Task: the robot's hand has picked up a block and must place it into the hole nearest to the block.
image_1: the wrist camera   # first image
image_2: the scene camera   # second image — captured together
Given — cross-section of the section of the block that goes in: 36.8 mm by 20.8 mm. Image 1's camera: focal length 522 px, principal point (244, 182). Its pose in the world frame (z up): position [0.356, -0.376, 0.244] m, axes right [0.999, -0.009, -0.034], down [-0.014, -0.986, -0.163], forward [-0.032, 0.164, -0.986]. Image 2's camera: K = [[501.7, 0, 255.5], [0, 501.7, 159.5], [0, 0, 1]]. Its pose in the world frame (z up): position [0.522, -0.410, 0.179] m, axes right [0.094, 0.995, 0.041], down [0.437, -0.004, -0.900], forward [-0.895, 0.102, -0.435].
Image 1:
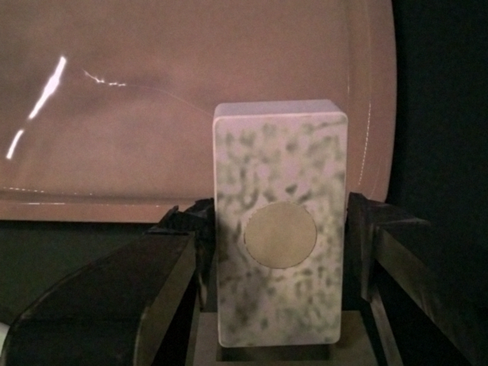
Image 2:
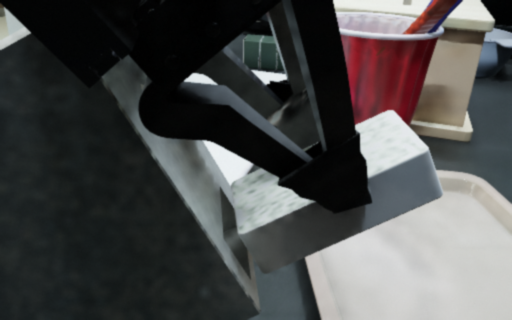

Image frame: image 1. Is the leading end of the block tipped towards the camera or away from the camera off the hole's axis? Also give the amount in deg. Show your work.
If it were straight, the block would be seen about 55° from end-on
It's seen about 56° from end-on
Its back end leans 56 - 55 = 1° away from the camera, so its leading end points towards the camera
Answer: 1° towards
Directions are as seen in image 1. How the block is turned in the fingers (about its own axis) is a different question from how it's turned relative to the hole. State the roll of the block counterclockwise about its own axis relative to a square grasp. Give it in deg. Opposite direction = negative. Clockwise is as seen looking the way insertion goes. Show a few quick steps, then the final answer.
Across its leading end, its midline runs from (220, 328) to (333, 324)
Square in the fingers, that would run from (220, 327) to (333, 325)
So it's rolled about 2° counterclockwise
Answer: 2
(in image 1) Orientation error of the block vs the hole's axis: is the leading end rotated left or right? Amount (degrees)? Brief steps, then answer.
Leading end at (276, 326)
50 mm back along its center line: (275, 177)
If it were straight, that would be at (276, 178)
The difference has a component of 1.0 px left
At about 3.47 px/mm, that's 1.0 / 3.47 = 0.3 mm
Its back end leans asin(0.3 / 50) = 0° that way
Answer: 0°
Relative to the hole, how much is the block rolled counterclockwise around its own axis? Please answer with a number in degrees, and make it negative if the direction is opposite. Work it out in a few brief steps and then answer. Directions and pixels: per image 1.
Across its leading end, its midline runs from (220, 328) to (333, 324)
Matched to the hole, that would run from (220, 327) to (333, 325)
So it's rolled about 2° counterclockwise
Answer: 2
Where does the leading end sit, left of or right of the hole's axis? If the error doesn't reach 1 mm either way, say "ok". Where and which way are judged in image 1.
ok
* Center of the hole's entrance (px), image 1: (275, 339)
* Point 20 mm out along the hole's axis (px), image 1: (275, 284)
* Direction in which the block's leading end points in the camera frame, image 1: [0.03, 0.95, 0.31]
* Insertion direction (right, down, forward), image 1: [0.02, 0.94, 0.33]
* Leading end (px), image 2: (245, 226)
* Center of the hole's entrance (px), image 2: (234, 230)
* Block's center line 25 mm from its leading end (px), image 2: (304, 199)
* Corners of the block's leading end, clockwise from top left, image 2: (229, 182), (251, 219), (262, 276), (237, 236)
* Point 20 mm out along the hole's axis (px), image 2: (281, 208)
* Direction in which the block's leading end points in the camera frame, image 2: [-0.90, 0.43, 0.11]
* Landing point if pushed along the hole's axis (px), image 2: (235, 231)
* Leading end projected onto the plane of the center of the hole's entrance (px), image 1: (277, 338)
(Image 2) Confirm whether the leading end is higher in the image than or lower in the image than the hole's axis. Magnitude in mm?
0.6 mm lower
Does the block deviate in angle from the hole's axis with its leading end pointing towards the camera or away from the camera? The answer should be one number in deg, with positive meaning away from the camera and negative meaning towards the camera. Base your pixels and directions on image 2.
-1
